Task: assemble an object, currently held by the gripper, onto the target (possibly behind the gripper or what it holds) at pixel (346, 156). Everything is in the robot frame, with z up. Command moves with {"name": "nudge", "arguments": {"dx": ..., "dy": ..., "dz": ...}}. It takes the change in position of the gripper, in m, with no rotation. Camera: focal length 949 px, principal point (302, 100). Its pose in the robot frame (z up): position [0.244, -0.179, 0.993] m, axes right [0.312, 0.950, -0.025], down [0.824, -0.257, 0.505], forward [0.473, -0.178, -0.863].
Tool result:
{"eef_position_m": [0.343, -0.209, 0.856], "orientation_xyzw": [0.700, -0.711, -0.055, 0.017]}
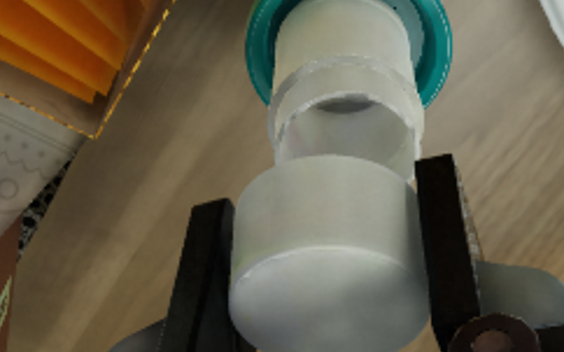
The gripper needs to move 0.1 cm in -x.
{"name": "nudge", "arguments": {"dx": -0.001, "dy": 0.000, "dz": 0.000}}
